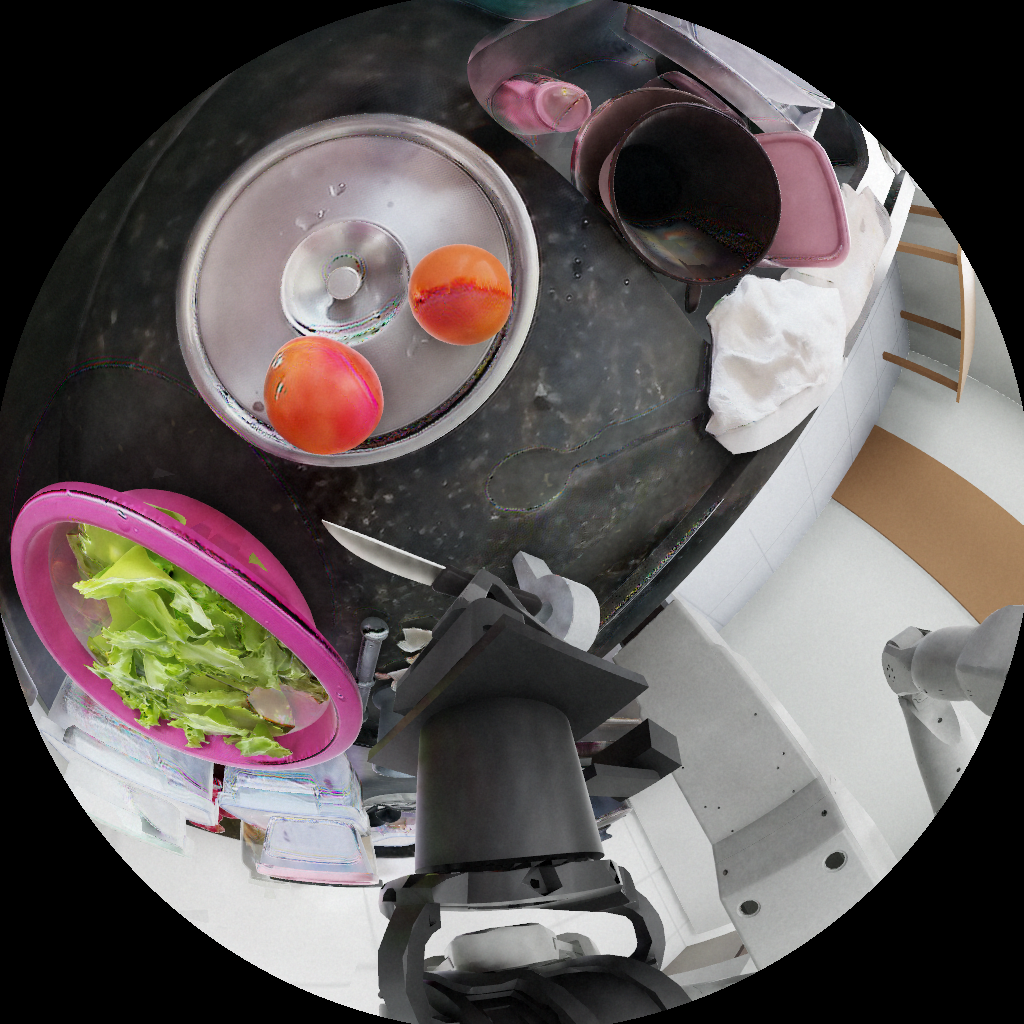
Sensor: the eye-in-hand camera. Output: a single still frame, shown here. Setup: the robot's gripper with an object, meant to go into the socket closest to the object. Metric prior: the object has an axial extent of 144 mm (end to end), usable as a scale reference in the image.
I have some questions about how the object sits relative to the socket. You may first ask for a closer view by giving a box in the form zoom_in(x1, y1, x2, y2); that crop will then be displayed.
zoom_in(510, 570, 610, 670)
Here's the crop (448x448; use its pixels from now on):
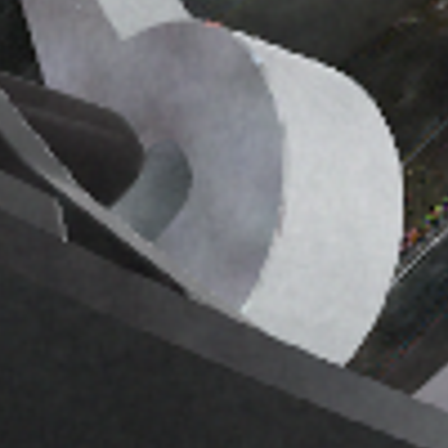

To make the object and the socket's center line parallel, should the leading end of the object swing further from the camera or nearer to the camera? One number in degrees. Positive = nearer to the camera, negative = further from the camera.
3.6

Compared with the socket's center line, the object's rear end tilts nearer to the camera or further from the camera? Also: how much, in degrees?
Nearer, 3.6°

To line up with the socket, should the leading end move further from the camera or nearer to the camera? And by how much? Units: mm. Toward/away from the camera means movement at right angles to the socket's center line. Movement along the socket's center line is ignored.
Further, 0.6 mm
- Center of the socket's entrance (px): (141, 204)
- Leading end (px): (122, 179)
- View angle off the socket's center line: 49.8°
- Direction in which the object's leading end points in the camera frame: [0.74, 0.39, 0.54]
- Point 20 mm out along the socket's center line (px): (37, 174)
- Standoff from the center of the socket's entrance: 5.4 mm
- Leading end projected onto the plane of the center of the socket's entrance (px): (149, 187)
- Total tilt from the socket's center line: 3.6°
